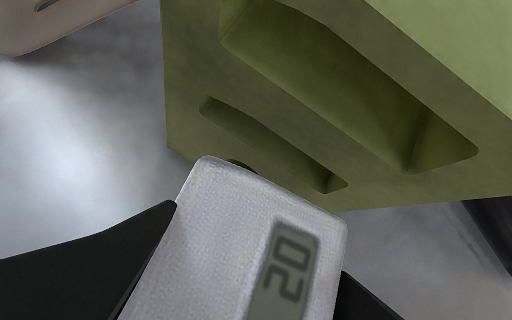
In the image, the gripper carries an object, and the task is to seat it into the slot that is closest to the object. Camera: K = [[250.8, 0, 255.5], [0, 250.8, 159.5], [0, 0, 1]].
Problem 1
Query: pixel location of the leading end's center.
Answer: [274, 192]
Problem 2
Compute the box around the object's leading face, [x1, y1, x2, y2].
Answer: [200, 152, 344, 226]
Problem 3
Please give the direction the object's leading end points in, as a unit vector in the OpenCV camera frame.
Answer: [0.34, -0.83, 0.45]
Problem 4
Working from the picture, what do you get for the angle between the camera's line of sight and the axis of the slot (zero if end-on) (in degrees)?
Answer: 64°
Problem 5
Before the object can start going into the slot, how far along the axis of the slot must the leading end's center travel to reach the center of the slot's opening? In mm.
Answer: 11.3 mm
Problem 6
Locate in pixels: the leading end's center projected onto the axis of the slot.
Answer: [255, 176]
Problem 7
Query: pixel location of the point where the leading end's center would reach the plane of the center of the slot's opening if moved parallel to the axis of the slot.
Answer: [288, 164]
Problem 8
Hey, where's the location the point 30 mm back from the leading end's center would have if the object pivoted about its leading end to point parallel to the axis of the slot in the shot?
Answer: [228, 282]
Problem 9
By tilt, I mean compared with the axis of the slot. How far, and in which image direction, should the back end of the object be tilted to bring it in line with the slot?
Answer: 7° to the left
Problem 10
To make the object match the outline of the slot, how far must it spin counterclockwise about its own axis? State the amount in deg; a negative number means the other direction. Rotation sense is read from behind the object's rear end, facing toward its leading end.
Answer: +1
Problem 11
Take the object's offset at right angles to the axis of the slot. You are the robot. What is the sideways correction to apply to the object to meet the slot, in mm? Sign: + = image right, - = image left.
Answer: -7.7 mm
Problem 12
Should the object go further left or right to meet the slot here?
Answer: left
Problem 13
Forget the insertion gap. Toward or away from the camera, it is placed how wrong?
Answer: Too far away from the camera
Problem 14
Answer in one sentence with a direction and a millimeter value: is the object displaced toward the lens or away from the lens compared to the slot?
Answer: It is displaced 5.7 mm away from the lens.
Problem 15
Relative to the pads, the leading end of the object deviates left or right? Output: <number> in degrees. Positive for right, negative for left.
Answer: 0
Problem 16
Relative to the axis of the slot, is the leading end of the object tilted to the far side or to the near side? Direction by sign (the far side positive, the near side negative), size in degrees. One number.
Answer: +4
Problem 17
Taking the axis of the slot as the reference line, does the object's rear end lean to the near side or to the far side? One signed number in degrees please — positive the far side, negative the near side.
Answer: -4
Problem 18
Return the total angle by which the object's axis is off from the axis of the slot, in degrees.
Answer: 8°
